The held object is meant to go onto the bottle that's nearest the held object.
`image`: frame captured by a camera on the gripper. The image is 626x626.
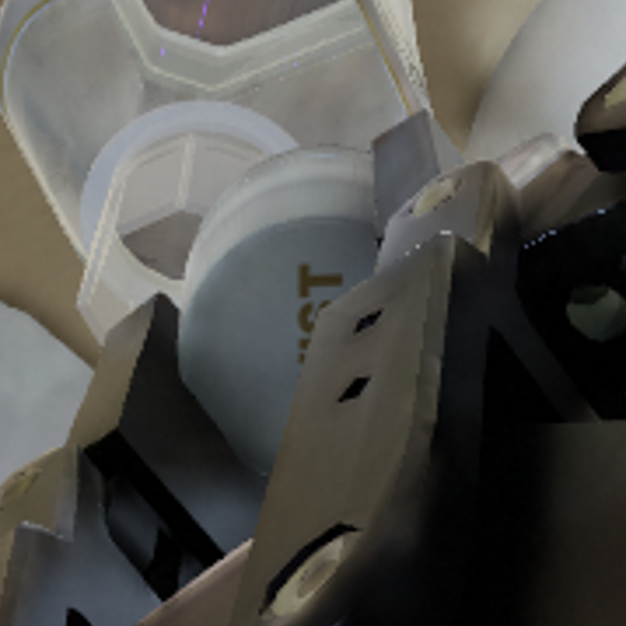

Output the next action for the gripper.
Swing the held object's tail end 11 degrees further from the camera, pivoting on its leading end. Shift the held object 15 mm to the left and 7 mm further from the camera. Then guide it straight on.
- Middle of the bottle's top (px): [190, 298]
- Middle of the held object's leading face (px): [320, 278]
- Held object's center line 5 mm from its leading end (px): [321, 293]
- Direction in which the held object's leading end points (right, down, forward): [-0.10, -0.16, 0.98]
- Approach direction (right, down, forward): [-0.10, -0.34, 0.93]
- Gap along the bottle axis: 6 mm
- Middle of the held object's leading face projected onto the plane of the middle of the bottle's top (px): [320, 253]
